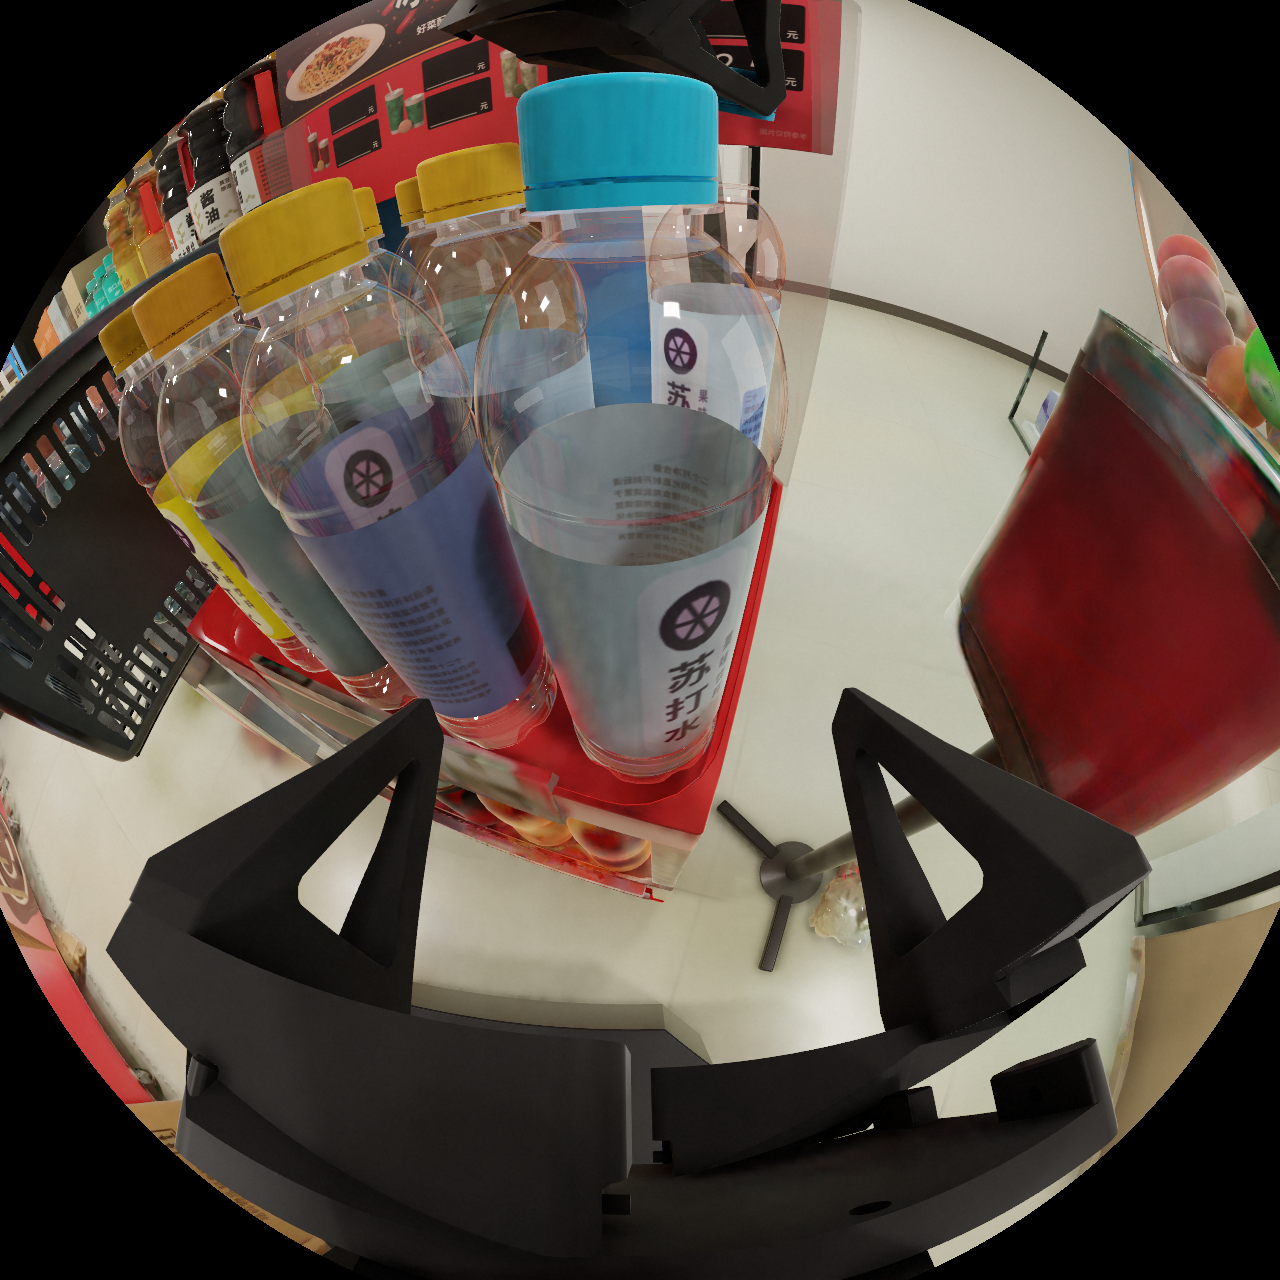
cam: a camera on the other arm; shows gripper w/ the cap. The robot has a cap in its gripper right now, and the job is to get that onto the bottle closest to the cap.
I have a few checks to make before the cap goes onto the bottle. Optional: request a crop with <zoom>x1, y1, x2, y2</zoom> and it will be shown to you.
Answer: <zoom>650, 40, 820, 210</zoom>
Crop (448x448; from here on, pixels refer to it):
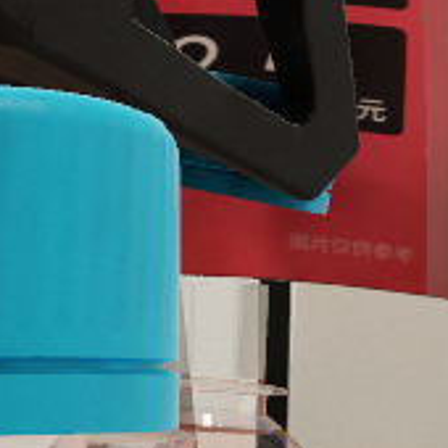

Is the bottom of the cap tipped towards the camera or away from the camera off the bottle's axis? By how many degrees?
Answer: 10° away

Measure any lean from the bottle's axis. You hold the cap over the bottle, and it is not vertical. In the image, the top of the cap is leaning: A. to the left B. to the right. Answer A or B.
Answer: B

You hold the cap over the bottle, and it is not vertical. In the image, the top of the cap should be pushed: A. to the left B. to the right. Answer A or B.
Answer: A

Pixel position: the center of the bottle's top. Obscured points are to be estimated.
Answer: [187, 279]

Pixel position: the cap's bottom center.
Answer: [227, 191]

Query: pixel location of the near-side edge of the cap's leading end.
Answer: [226, 195]

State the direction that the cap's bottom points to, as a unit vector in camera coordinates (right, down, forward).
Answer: [-0.09, 0.38, 0.92]

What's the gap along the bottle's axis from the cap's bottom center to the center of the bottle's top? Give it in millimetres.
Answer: 16 mm

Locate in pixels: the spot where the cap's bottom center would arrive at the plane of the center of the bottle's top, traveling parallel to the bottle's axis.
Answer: [225, 281]
